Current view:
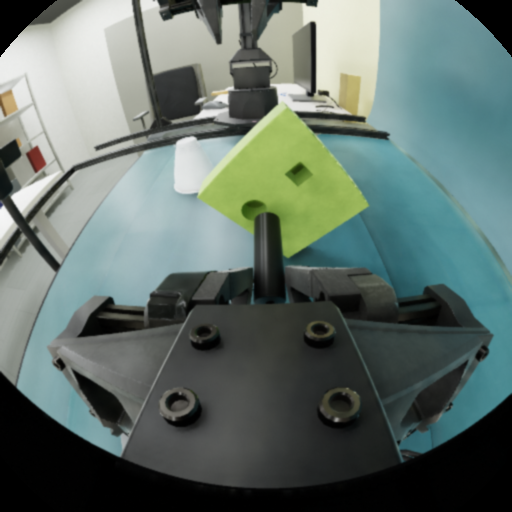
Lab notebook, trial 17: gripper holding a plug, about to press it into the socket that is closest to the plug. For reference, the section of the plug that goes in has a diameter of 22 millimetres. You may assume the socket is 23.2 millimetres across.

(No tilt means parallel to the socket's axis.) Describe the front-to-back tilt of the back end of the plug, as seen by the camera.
Leaning away from the camera
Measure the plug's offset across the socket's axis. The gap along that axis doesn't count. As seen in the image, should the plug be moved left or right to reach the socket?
Left
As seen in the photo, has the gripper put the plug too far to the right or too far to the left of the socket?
It has put it too far to the right.
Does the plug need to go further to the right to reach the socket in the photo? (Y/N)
N
